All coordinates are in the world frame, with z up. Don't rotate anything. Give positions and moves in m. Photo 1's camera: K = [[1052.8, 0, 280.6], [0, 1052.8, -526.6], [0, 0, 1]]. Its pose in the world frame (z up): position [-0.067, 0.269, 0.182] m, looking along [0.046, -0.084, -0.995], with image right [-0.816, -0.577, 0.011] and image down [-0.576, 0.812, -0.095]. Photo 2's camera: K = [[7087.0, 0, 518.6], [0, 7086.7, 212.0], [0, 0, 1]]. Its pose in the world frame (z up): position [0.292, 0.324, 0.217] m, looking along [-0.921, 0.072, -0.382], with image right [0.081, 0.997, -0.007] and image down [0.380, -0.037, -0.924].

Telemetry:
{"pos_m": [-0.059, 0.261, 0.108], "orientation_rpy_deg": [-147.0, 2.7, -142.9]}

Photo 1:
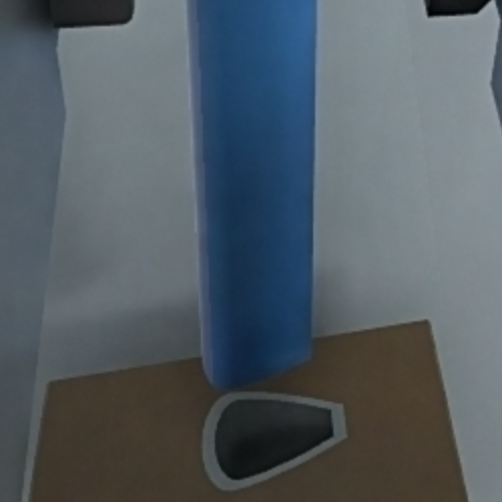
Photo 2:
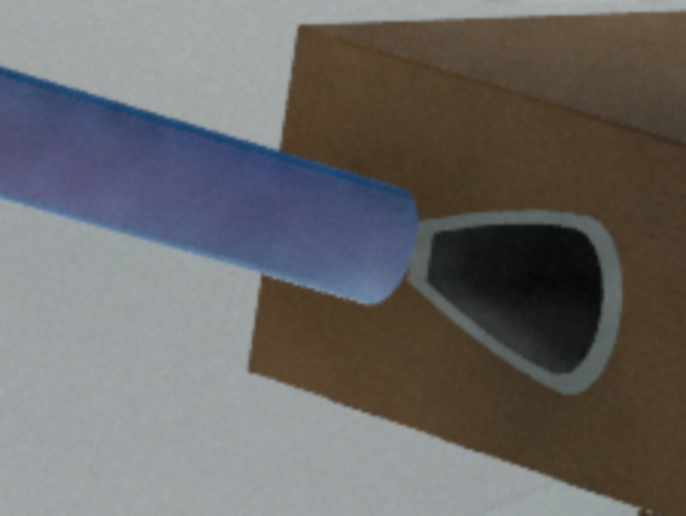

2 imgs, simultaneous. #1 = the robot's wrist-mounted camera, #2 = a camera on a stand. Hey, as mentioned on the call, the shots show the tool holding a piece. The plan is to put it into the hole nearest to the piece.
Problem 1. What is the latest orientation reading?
[-147.0, 2.7, -142.9]
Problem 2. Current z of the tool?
0.108 m
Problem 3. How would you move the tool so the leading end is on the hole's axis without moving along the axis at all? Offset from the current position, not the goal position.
[0.001, -0.001, -0.004]
